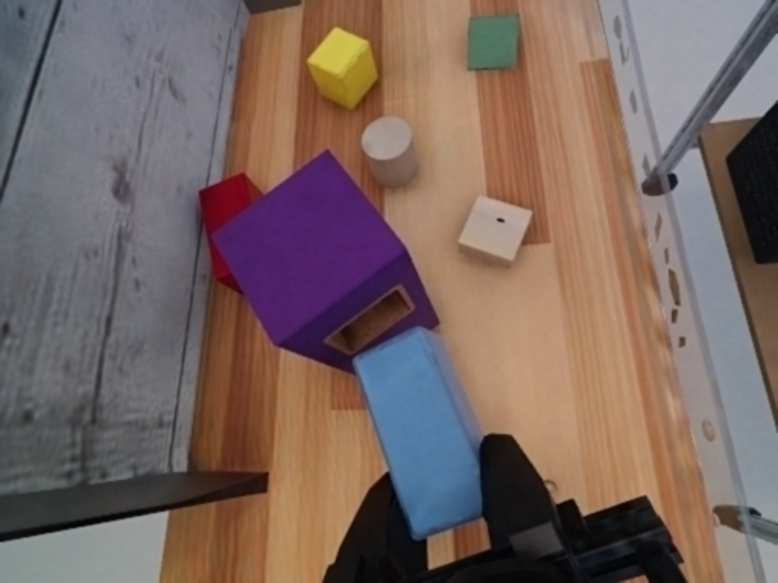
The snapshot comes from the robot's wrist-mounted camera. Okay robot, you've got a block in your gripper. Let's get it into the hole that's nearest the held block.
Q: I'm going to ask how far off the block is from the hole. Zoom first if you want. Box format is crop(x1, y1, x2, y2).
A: crop(270, 220, 620, 570)
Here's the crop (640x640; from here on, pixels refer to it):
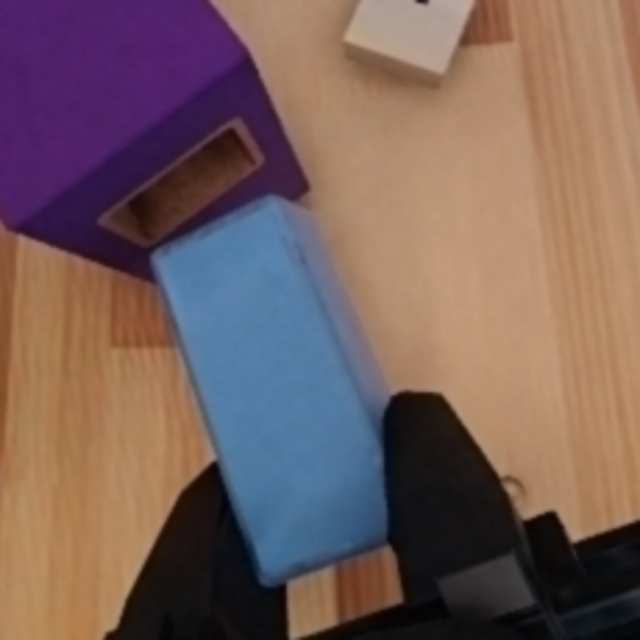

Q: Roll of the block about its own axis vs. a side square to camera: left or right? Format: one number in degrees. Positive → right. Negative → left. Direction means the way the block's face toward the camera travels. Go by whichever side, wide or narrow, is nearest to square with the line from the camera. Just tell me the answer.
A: -16.9

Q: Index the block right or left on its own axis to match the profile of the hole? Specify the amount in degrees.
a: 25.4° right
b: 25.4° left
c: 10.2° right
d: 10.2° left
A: c
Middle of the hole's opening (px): (188, 188)
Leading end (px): (233, 229)
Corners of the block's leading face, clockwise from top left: (143, 252), (272, 189), (313, 209), (201, 263)
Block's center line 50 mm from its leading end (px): (332, 484)
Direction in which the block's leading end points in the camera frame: [-0.35, -0.86, 0.36]

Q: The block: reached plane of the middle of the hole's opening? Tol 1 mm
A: No
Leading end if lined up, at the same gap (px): (222, 237)
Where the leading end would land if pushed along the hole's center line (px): (198, 181)
